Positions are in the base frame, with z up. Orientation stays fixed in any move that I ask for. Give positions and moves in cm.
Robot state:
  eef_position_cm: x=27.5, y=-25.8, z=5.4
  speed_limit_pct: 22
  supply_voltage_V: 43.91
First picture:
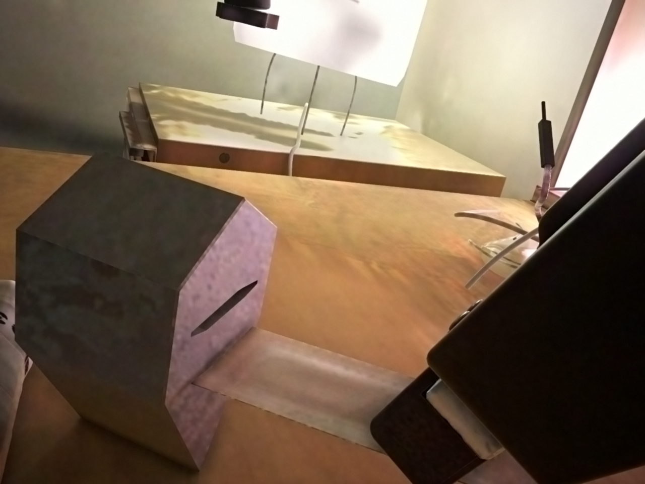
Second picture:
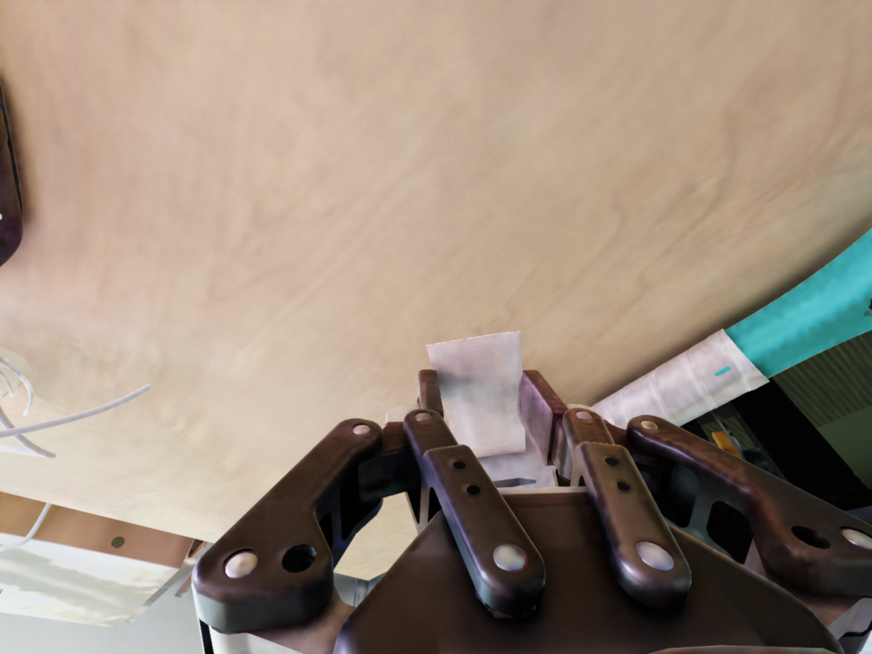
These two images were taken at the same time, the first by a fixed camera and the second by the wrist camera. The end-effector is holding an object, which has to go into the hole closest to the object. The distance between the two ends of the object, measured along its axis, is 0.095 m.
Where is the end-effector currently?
x=27.5, y=-25.8, z=5.4
